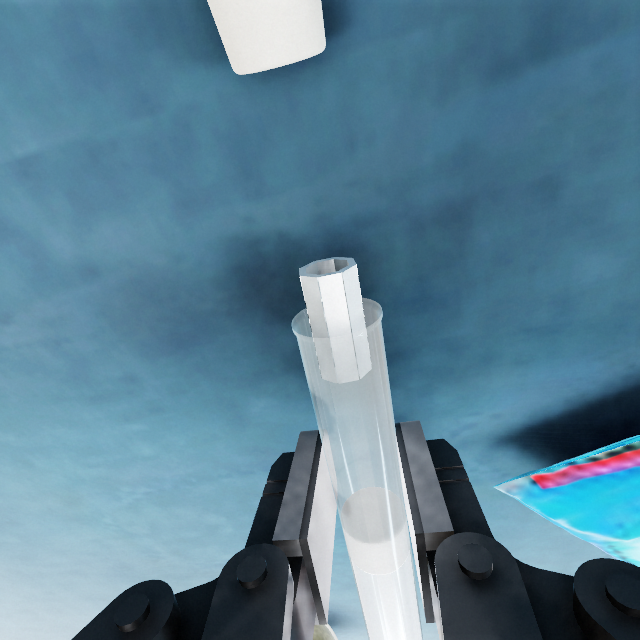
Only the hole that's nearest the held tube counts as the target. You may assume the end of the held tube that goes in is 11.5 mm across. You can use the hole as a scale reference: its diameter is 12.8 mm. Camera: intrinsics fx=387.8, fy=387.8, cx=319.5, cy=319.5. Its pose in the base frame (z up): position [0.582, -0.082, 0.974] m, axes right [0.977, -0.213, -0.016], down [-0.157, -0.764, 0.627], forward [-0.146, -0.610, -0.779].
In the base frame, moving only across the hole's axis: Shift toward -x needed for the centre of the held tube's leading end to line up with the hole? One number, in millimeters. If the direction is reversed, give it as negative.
0.1

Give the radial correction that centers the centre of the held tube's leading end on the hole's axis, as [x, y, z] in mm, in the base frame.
[-0.1, 0.0, -3.7]

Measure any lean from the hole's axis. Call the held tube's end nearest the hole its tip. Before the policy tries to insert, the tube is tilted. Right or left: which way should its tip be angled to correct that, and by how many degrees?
Left, 3 degrees

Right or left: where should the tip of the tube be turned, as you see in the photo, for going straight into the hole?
left

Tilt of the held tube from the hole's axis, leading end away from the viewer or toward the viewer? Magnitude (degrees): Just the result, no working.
away, 13°

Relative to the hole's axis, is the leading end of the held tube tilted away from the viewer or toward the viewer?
away

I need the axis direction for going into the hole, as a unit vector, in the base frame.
[0.00, 1.00, 0.00]

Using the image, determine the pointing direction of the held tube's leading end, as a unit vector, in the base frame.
[0.02, 0.97, -0.23]

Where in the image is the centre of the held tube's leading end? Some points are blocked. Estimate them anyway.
x=326, y=266

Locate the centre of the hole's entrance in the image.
x=280, y=62

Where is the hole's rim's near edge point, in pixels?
x=281, y=66

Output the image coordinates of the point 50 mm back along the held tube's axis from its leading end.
x=361, y=452

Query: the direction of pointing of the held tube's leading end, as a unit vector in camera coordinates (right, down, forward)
[-0.18, -0.89, -0.41]

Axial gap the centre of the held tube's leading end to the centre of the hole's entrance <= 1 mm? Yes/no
no

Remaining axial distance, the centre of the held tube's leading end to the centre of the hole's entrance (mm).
35.0 mm

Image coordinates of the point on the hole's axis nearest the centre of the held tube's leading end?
x=326, y=257

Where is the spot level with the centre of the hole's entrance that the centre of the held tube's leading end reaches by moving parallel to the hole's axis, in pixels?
x=278, y=64

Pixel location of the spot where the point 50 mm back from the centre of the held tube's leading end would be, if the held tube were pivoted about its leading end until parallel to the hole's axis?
x=362, y=416
